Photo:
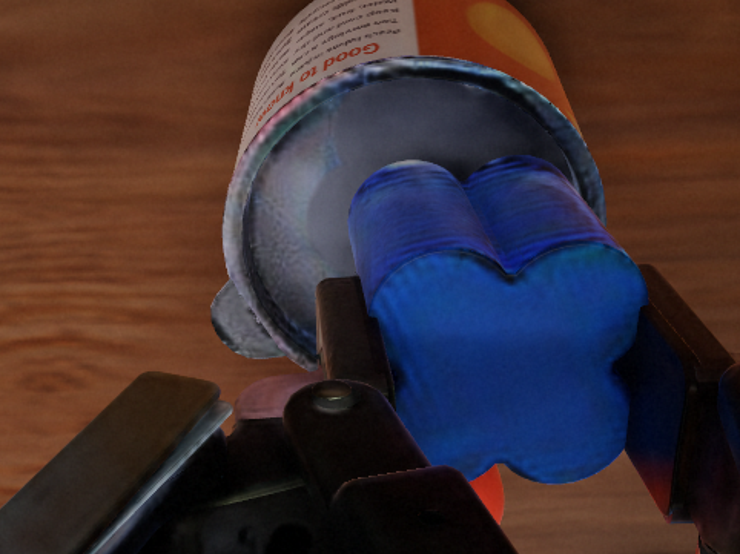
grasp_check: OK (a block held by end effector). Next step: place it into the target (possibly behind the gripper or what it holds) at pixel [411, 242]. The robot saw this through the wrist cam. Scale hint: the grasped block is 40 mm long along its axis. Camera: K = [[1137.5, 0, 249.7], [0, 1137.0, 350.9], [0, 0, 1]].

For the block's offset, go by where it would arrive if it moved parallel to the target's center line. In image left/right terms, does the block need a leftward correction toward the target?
Yes

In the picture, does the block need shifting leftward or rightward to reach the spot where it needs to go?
It needs shifting leftward.

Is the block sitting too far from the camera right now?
Yes

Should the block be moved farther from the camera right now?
No

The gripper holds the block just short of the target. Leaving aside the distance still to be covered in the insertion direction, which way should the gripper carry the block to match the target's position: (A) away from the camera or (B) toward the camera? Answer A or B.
B

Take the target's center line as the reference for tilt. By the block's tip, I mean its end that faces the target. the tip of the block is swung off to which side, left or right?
left

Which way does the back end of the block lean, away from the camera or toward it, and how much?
Toward the camera, 6 degrees.

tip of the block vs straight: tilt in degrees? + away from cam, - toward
+6°

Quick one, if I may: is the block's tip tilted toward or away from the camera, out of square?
Away
